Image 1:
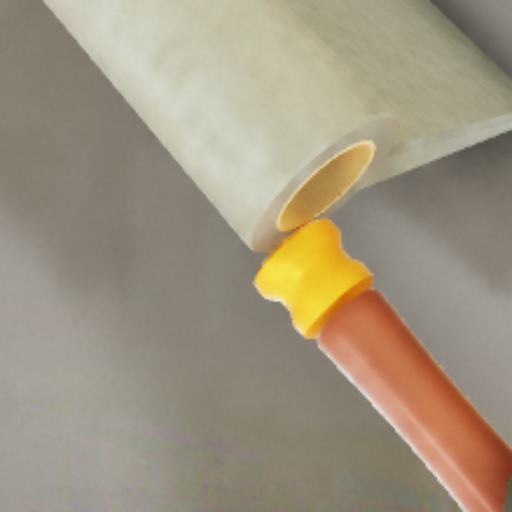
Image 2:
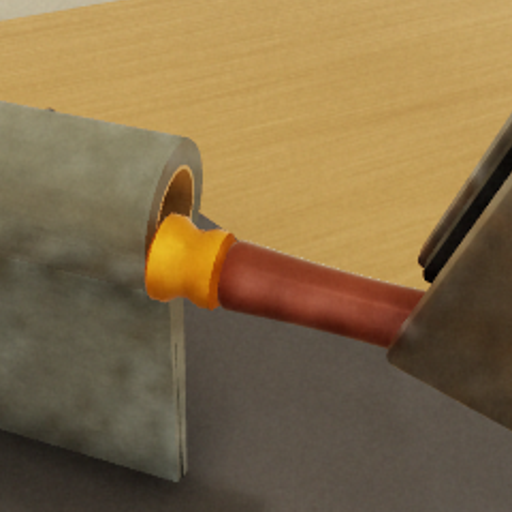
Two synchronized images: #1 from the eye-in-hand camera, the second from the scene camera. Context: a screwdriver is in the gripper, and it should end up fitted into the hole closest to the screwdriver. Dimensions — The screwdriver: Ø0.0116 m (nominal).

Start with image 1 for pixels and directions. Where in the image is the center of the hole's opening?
(326, 186)
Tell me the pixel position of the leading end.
(289, 249)
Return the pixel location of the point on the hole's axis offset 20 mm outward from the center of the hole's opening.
(448, 322)
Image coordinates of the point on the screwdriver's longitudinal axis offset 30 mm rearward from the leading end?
(471, 459)
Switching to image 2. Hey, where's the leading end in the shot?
(159, 255)
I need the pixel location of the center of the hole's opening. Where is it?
(175, 216)
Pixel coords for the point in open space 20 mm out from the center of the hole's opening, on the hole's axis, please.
(313, 246)
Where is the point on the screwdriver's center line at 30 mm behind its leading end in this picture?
(382, 313)
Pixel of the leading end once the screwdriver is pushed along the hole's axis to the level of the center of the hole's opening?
(149, 252)
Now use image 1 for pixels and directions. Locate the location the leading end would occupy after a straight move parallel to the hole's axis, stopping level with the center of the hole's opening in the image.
(282, 240)
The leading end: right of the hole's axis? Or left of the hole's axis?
left
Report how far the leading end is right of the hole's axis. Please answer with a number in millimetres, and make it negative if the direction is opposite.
-7.9
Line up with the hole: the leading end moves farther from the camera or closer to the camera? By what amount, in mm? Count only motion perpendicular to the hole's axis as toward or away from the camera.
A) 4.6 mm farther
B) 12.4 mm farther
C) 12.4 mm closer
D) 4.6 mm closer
D
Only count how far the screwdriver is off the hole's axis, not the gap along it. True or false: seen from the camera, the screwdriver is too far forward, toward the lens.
False
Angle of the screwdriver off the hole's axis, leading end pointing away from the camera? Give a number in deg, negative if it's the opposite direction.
-1.6
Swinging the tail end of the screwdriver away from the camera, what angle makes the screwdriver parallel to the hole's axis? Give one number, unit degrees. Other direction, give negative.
-1.6
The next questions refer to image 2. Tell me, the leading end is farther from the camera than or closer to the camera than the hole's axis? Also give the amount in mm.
closer, 7.3 mm
